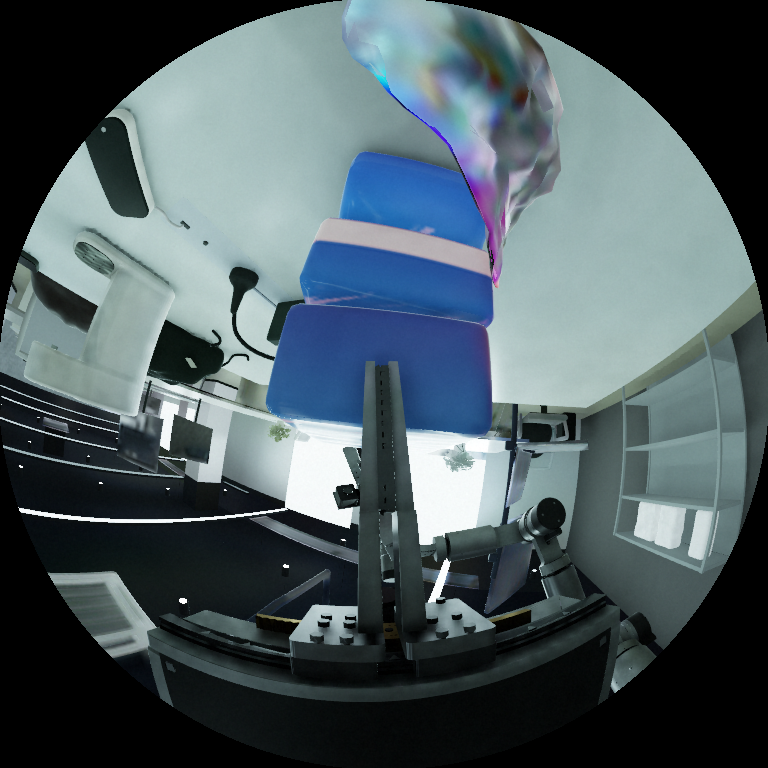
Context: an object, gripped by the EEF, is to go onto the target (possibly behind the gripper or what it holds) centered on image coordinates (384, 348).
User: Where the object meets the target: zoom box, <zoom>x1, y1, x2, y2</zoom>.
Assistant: <zoom>200, 160, 550, 510</zoom>
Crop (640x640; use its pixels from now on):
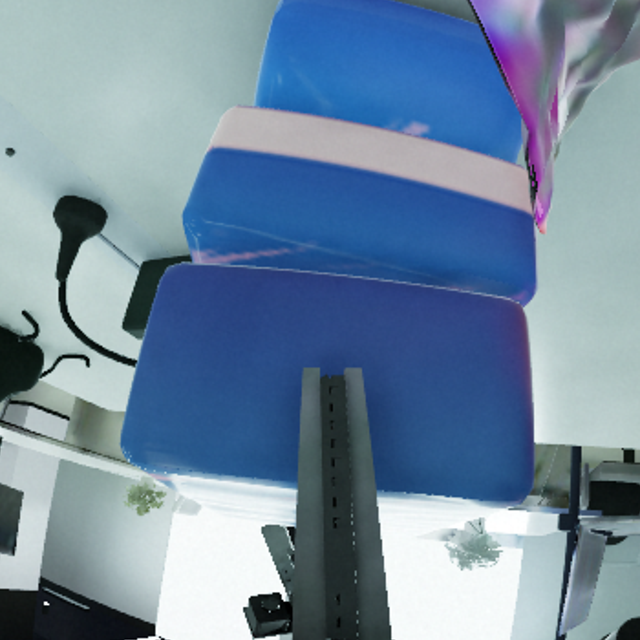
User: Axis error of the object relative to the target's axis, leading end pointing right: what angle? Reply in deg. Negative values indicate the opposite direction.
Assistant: -2.9
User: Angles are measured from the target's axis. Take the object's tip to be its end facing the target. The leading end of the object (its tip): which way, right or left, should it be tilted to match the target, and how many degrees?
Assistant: Right, 2.9°
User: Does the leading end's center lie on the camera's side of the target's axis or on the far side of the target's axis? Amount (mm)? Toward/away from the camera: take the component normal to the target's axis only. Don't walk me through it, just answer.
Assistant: camera's side, 0.6 mm
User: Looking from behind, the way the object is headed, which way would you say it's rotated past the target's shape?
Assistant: Counterclockwise.
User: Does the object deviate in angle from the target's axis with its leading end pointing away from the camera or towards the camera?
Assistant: away
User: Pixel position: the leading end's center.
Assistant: (335, 370)
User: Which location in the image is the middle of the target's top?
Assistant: (337, 345)
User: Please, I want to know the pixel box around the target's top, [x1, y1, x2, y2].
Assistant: [193, 236, 525, 404]
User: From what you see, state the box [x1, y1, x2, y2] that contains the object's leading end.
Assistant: [180, 259, 512, 428]
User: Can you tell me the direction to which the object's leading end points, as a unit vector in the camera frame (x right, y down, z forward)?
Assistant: [0.09, -0.95, 0.31]
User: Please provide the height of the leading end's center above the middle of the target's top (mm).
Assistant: 10.6 mm
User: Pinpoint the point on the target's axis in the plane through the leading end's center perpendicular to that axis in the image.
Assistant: (333, 370)
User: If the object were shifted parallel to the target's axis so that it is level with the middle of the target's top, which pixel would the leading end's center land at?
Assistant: (339, 344)
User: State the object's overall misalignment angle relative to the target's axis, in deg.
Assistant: 4.8°
